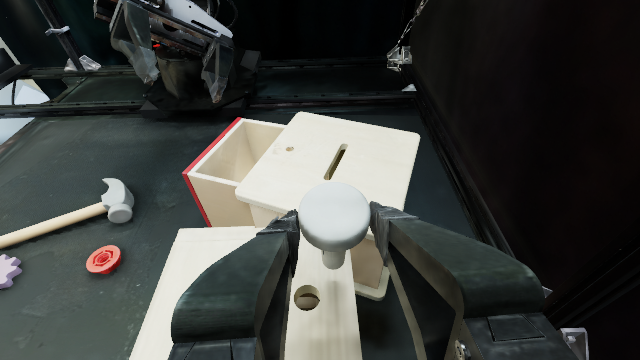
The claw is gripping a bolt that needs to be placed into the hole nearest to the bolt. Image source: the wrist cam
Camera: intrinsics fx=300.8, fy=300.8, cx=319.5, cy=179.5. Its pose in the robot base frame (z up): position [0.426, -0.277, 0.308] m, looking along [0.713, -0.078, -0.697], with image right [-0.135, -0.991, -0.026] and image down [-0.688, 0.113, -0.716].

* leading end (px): [333, 258]
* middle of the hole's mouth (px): [307, 297]
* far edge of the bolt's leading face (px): [332, 248]
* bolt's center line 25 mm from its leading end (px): [333, 239]
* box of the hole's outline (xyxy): [293, 284, 320, 310]
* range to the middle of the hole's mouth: 19.8 cm
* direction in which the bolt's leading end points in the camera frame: [0.03, 0.62, 0.78]
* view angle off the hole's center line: 24.8°
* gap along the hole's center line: 18.7 mm
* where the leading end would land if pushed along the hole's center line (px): [333, 274]
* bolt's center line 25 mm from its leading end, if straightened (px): [333, 234]
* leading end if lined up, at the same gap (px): [305, 282]
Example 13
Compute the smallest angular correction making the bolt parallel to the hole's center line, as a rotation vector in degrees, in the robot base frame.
[1, 7, 0]
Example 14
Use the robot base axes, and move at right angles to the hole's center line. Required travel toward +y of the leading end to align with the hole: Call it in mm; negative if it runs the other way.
+18.4
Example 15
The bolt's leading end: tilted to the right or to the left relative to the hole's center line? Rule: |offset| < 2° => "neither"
neither
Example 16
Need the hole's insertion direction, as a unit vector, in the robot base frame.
[0.00, 0.00, -1.00]
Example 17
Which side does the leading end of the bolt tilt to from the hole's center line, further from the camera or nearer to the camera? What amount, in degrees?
7.4° further
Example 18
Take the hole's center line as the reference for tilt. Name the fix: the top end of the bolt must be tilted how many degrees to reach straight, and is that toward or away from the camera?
7.4 degrees away from the camera
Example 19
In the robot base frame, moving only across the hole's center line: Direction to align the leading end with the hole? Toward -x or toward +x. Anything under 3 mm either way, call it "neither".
-x
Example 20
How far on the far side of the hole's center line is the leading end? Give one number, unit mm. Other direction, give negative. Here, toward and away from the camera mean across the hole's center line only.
+14.3
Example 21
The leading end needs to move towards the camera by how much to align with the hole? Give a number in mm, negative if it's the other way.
+14.3
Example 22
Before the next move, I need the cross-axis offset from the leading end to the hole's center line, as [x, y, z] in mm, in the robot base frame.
[-12.7, 18.4, 0.0]
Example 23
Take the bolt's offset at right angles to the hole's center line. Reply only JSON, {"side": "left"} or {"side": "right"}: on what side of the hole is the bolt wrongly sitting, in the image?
{"side": "right"}
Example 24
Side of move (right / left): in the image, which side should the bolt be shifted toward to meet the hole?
Left
